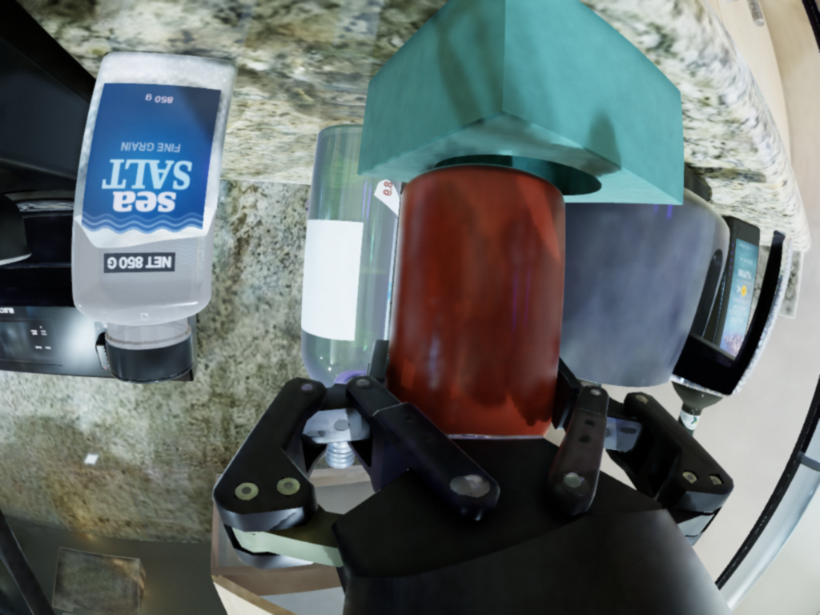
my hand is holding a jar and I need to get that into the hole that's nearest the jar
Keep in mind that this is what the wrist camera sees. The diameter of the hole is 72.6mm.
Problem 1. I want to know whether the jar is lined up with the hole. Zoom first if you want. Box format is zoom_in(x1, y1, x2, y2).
zoom_in(330, 0, 800, 470)
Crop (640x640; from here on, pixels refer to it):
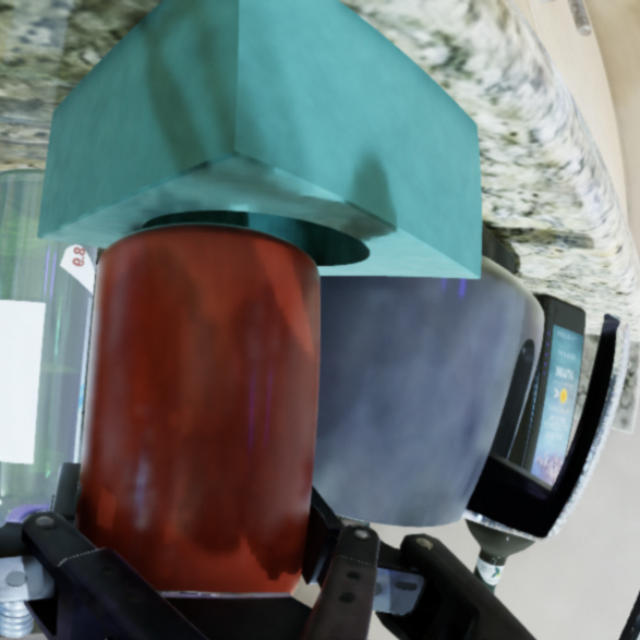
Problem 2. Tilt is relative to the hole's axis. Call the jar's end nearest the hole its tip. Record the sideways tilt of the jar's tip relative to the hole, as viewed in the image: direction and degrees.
Left, 4°
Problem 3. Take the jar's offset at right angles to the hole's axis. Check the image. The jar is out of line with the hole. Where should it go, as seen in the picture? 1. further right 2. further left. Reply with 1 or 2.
1
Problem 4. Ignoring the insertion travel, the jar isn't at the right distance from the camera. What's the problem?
It's too far from the camera.
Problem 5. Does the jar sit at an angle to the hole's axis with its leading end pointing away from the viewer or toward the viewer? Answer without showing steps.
away
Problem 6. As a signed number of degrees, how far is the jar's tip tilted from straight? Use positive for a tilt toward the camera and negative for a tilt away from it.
-11°
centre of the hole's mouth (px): (256, 242)
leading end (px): (208, 263)
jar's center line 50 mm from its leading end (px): (201, 417)
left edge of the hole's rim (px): (143, 232)
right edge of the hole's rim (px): (365, 259)
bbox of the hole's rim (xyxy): [142, 210, 369, 266]
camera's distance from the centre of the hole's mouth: 15.9 cm
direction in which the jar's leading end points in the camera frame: [0.08, -1.00, 0.02]
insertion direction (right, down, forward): [0.10, -0.98, -0.18]
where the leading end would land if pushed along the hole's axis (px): (210, 240)
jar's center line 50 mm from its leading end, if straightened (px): (192, 414)
